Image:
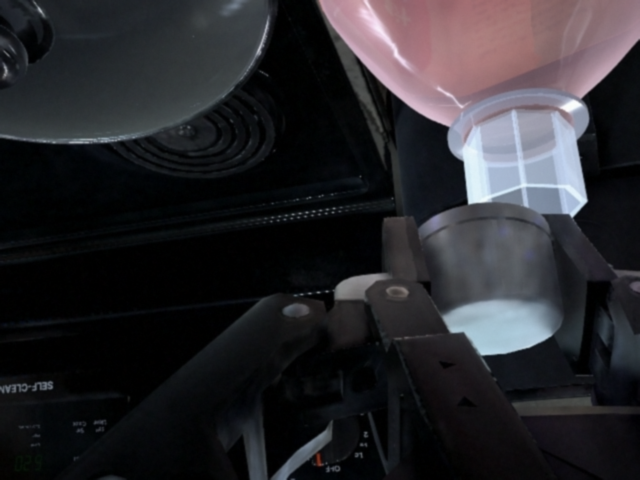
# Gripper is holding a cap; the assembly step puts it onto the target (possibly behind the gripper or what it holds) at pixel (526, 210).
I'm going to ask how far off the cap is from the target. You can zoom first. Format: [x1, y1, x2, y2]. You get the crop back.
[300, 90, 640, 430]
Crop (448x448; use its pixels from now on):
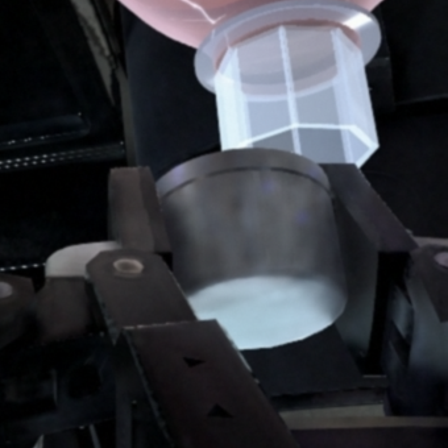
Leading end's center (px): (235, 196)
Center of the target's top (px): (298, 158)
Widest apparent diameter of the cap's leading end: 183 px
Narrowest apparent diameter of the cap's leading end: 95 px
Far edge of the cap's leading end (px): (244, 240)
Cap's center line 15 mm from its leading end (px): (246, 270)
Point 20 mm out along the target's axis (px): (314, 263)
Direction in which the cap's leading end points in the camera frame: [0.00, -0.84, 0.55]
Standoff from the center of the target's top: 6 mm
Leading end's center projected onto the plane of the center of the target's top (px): (231, 166)

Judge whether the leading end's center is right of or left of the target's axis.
Left

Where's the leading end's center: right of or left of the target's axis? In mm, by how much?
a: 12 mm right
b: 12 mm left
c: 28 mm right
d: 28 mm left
b

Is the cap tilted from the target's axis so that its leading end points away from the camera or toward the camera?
Away

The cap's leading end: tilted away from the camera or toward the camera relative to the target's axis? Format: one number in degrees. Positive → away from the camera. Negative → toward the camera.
8.2

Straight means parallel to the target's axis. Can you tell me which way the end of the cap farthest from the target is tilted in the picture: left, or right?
Right

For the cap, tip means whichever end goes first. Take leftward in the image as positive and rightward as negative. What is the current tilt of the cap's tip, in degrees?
2.0°
